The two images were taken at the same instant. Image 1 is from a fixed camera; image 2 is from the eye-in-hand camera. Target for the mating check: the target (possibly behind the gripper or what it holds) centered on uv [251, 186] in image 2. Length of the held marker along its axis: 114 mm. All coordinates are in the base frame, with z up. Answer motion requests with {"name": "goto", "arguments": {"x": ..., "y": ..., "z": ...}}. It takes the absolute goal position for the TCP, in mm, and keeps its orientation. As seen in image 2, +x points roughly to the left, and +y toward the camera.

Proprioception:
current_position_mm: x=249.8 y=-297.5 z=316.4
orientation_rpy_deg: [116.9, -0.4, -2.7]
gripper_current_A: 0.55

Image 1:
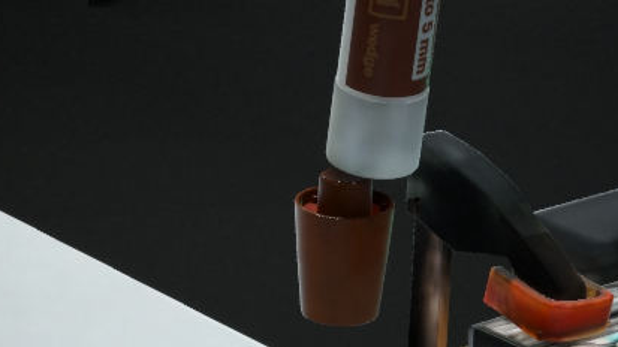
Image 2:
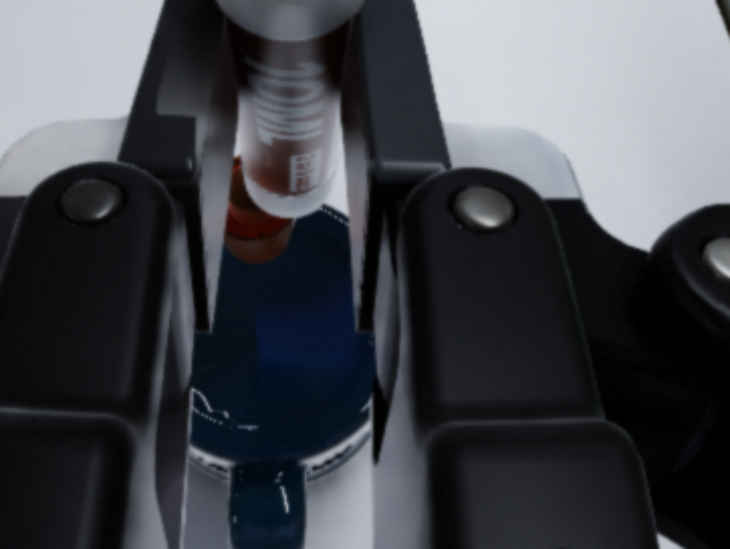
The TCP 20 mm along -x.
{"name": "goto", "arguments": {"x": 229.8, "y": -297.5, "z": 316.4}}
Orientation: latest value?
[116.9, -0.4, -2.7]
